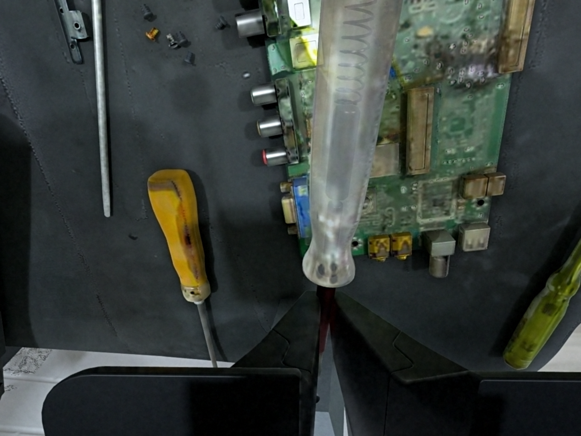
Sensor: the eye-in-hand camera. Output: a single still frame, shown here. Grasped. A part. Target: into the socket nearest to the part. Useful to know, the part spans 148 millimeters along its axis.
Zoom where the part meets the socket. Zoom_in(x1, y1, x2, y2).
zoom_in(260, 300, 380, 420)
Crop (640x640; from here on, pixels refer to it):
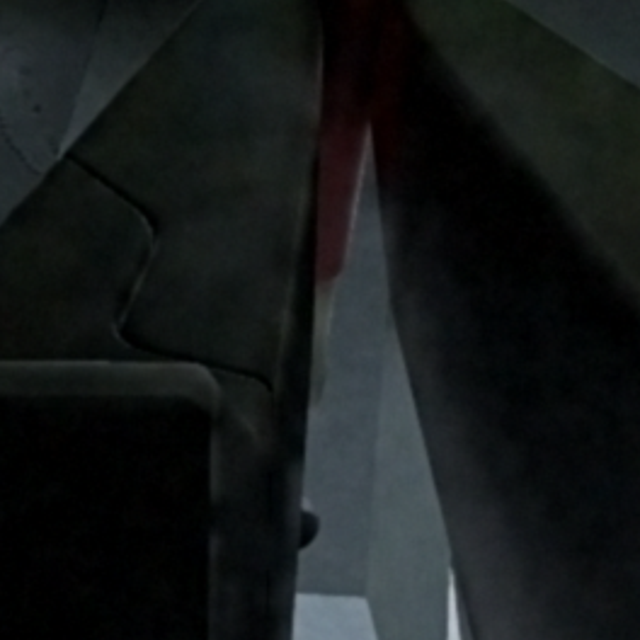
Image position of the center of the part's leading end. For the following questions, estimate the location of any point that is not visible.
(296, 412)
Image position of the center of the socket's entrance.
(283, 522)
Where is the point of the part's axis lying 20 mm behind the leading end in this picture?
(312, 284)
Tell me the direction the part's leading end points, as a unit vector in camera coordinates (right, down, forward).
[-0.01, 0.78, 0.62]
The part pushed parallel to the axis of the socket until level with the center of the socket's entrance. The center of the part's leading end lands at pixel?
(324, 517)
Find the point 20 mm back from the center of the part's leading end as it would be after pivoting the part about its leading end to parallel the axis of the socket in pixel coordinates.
(249, 239)
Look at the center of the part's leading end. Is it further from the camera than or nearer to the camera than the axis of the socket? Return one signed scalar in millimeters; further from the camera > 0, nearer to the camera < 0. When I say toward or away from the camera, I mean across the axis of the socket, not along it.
-0.7
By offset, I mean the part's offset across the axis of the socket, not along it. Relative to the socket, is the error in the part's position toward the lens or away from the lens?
Toward the lens
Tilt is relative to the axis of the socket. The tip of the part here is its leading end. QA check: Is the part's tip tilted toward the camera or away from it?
The tip is tilted 14° away from the camera.
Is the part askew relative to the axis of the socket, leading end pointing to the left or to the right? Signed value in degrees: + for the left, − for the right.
10
